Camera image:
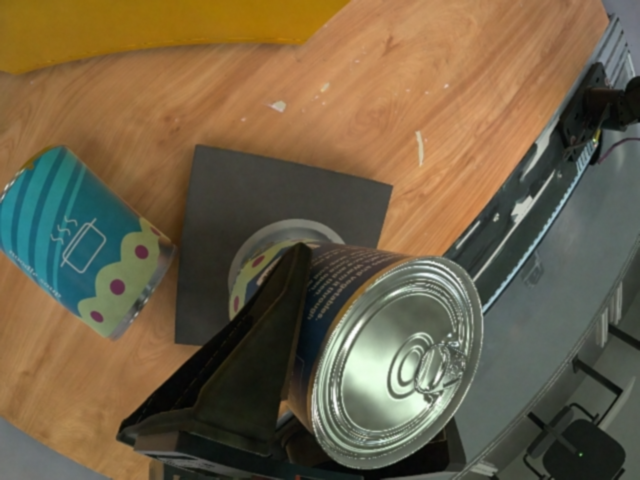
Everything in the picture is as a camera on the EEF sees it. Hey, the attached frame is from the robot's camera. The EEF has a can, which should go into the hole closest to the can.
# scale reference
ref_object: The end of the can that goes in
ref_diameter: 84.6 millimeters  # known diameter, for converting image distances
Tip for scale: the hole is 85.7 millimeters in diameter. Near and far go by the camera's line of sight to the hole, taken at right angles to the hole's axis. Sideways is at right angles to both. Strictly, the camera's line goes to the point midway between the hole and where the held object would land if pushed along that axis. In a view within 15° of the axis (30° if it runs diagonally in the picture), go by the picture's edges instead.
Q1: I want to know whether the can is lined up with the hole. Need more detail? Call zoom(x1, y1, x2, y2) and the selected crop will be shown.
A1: zoom(170, 90, 560, 480)
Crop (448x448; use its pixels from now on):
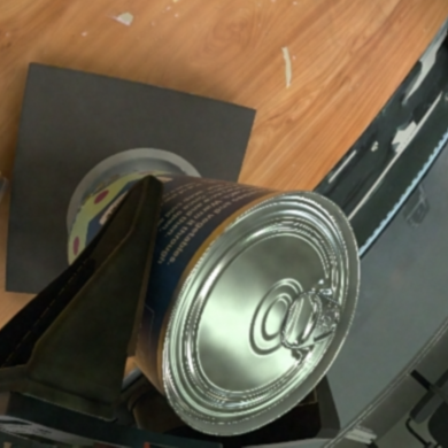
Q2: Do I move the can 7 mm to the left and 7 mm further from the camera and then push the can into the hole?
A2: Not yet. That move goes the wrong way. Tilt the can's rear end 15° to the left and 7° further from the camera, pivoting on its leading end. Shift the can 7 mm to the right and 7 mm further from the camera. Then slide it straight in.
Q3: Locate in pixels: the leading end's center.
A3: (140, 244)
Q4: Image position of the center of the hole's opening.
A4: (141, 220)
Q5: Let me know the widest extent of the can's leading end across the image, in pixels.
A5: 147 px
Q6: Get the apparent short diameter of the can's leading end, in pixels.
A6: 131 px
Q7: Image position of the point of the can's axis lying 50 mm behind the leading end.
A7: (186, 271)
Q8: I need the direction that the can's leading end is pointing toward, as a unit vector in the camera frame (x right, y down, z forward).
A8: [-0.48, -0.07, 0.88]
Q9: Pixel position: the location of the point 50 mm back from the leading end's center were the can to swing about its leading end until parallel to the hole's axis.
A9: (167, 296)
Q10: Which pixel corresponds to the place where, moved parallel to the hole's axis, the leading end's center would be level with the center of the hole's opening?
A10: (126, 217)
